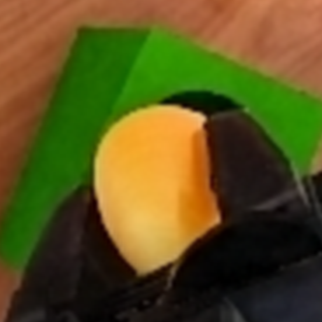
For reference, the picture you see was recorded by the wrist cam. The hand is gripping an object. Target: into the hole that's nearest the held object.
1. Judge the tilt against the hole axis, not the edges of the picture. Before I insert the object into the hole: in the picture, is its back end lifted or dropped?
Dropped
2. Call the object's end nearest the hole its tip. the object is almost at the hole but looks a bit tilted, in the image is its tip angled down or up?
its tip is angled up.
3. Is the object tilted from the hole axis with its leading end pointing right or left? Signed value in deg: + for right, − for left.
2
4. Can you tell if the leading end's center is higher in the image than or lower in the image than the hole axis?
Lower
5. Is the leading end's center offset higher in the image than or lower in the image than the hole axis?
Lower
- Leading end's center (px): [164, 168]
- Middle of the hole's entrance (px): [198, 157]
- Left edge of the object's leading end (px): [95, 167]
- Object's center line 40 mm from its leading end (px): [164, 248]
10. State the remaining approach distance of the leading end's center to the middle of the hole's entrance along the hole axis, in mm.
Unclear when looking along the axis: probably 0 to 22 mm. A side view would help.
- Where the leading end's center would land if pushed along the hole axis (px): [163, 164]
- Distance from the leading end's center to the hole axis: 9.5 mm
